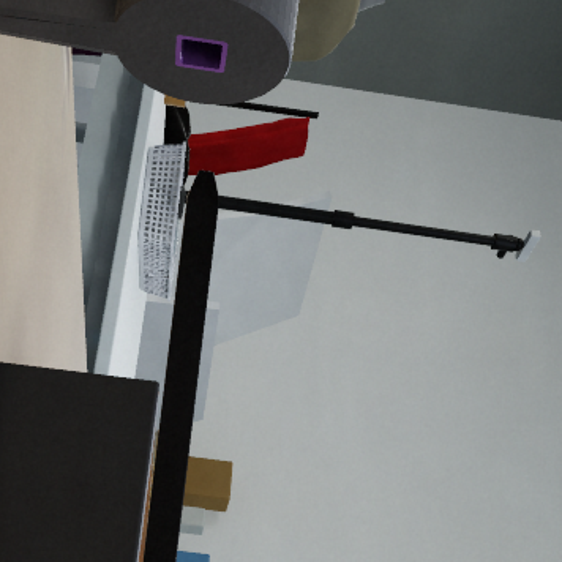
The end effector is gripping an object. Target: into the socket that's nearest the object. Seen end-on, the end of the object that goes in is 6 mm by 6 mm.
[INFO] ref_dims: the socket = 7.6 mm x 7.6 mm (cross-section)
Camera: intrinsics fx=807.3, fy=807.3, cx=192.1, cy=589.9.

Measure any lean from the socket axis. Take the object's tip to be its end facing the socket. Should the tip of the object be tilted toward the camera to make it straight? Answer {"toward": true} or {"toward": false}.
{"toward": true}
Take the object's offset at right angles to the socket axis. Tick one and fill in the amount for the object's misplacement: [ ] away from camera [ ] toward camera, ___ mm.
Toward camera, 1.7 mm
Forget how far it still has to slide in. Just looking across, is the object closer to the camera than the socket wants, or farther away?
closer
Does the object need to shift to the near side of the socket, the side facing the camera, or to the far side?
far
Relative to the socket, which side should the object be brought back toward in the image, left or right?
Left
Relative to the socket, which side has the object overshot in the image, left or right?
Right
